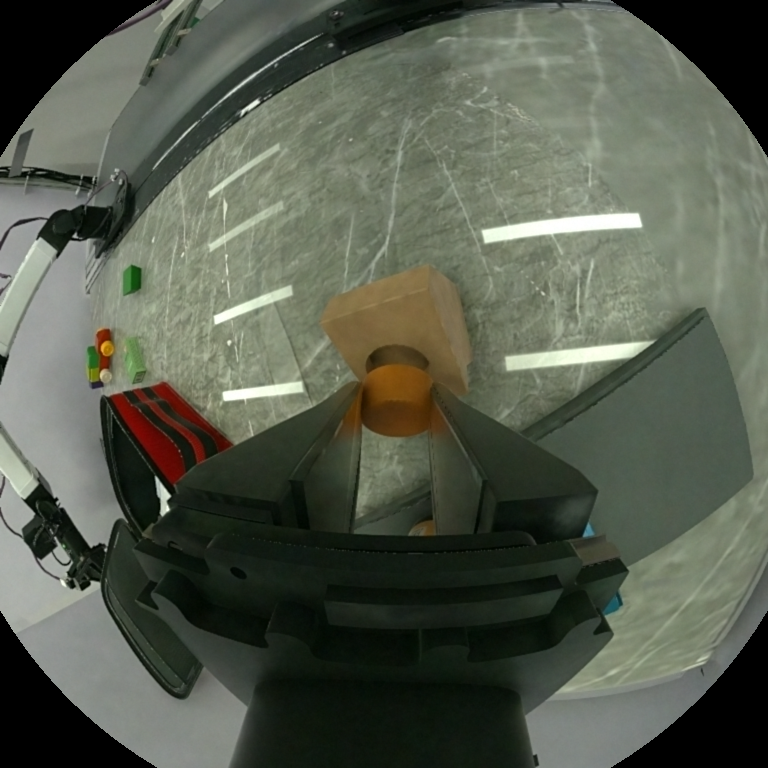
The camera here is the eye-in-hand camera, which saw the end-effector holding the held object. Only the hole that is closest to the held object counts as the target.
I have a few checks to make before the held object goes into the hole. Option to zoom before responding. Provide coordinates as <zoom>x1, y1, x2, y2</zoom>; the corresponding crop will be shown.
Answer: <zoom>330, 260, 510, 440</zoom>
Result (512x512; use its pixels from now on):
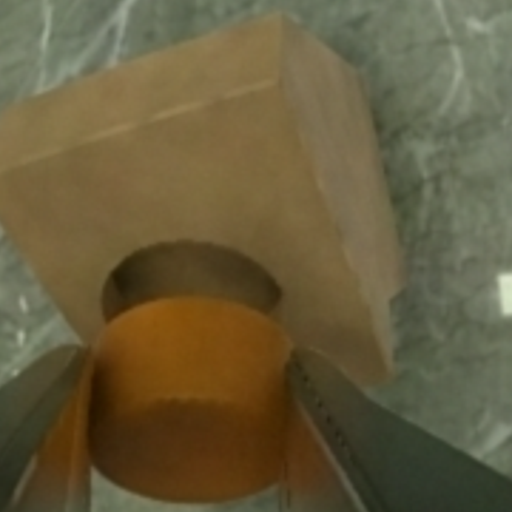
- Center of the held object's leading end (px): (194, 363)
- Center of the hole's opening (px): (193, 312)
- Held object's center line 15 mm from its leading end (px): (191, 456)
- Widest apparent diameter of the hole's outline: 186 px
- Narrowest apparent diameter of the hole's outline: 132 px
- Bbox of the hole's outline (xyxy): [101, 240, 286, 374]
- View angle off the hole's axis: 44.8°
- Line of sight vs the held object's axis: 53.5°
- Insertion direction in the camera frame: [0.13, -0.73, 0.67]
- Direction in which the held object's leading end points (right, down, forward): [0.05, -0.80, 0.60]
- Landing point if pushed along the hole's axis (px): (204, 284)
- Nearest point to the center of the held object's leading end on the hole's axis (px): (182, 390)
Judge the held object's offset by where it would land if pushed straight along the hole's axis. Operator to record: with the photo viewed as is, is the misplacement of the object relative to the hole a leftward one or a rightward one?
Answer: Rightward
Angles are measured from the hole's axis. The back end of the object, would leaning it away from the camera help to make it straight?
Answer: No
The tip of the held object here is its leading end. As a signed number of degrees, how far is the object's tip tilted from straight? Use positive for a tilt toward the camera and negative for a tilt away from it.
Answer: +5.2°
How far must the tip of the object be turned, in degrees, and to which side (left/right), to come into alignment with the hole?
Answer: 4.9 degrees, right
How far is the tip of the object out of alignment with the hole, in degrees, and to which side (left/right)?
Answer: 4.9 degrees, left
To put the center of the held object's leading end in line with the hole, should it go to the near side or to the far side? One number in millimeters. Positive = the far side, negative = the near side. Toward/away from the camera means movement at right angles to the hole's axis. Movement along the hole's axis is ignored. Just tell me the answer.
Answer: +6.1
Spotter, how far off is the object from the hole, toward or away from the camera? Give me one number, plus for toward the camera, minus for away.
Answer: +6.1 mm
